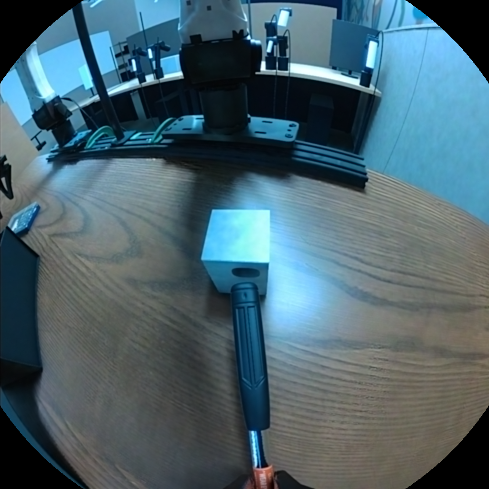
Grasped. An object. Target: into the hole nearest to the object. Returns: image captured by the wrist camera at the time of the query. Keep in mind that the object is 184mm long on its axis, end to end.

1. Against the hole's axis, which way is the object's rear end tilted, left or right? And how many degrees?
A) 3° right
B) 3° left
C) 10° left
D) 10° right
D
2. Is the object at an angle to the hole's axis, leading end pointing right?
no
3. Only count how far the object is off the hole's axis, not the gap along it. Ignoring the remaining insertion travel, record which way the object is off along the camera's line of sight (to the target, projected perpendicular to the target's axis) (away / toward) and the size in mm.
Toward, 11 mm
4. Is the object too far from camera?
No
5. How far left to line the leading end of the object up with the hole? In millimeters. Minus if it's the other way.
-1
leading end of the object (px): [243, 283]
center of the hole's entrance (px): [245, 272]
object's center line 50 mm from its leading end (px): [252, 372]
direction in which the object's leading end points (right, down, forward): [-0.09, -0.83, 0.55]
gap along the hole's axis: 12 mm
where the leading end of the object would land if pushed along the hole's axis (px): [245, 265]
